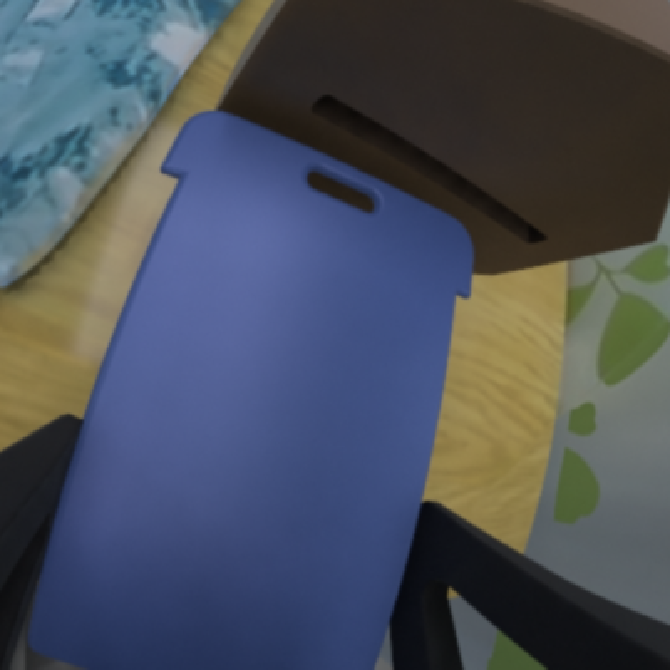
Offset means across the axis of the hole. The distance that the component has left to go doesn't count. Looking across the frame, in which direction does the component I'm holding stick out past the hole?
To the left.

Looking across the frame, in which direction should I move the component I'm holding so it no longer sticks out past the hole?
To the right.

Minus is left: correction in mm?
22.6 mm

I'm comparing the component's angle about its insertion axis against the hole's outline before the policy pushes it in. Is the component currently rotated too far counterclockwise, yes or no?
Yes.

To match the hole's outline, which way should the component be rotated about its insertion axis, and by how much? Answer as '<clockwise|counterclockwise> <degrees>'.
clockwise 8

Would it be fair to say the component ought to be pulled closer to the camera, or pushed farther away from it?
pushed

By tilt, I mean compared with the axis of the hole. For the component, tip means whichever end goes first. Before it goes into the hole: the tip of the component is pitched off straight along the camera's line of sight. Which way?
Away from the lens

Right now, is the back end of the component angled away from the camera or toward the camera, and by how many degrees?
Toward the camera, 7 degrees
